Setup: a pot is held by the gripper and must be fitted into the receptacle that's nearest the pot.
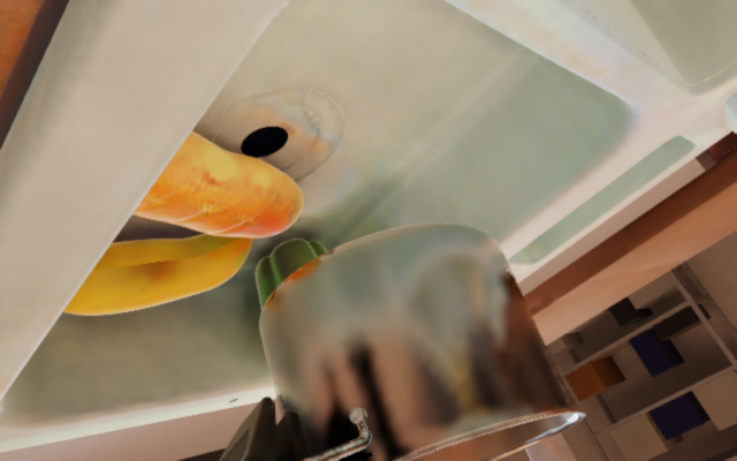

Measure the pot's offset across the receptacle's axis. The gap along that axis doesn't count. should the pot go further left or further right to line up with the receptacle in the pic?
further left
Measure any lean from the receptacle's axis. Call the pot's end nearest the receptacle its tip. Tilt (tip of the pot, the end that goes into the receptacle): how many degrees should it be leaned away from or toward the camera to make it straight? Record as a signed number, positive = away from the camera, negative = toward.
-2.4°
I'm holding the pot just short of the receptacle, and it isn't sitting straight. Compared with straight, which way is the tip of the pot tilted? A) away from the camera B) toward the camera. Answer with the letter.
A
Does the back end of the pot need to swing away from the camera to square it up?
Yes
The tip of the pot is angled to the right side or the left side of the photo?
It is angled to the right side.
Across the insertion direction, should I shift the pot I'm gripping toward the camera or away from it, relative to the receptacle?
I should shift it toward the camera.
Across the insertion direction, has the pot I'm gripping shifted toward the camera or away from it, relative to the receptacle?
It has shifted away from the camera.
